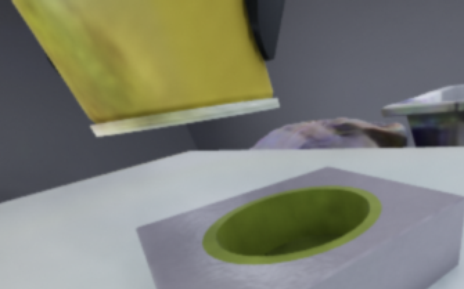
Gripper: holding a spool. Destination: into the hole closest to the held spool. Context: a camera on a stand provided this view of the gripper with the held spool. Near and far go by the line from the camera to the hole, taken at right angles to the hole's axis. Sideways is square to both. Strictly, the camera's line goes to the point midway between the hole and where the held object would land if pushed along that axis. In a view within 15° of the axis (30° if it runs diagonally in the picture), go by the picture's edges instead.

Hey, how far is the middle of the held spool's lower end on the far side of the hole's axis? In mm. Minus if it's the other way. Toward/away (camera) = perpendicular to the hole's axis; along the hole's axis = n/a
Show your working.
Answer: Bottom at [198, 120], hole at [295, 215]
Gap along the axis ≈ 24.5 mm
Pushed straight in, it lands at [241, 218]
Its miss has a component of 10.5 px farther from the camera
Scale that way ≈ 1.29 px/mm
Offset = 10.5 / 1.29 = 8.1 mm
Answer: 8.1
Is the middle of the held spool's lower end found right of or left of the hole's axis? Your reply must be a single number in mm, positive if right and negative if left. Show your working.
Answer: Bottom at [198, 120], hole at [295, 215]
Gap along the axis ≈ 24.5 mm
Pushed straight in, it lands at [241, 218]
Its miss has a component of 52.7 px left
Scale that way ≈ 3.69 px/mm
Offset = 52.7 / 3.69 = 14.3 mm
Answer: -14.3
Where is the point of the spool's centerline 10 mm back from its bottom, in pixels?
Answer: [173, 64]
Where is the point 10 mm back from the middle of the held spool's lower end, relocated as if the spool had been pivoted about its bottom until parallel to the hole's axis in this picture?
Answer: [174, 64]
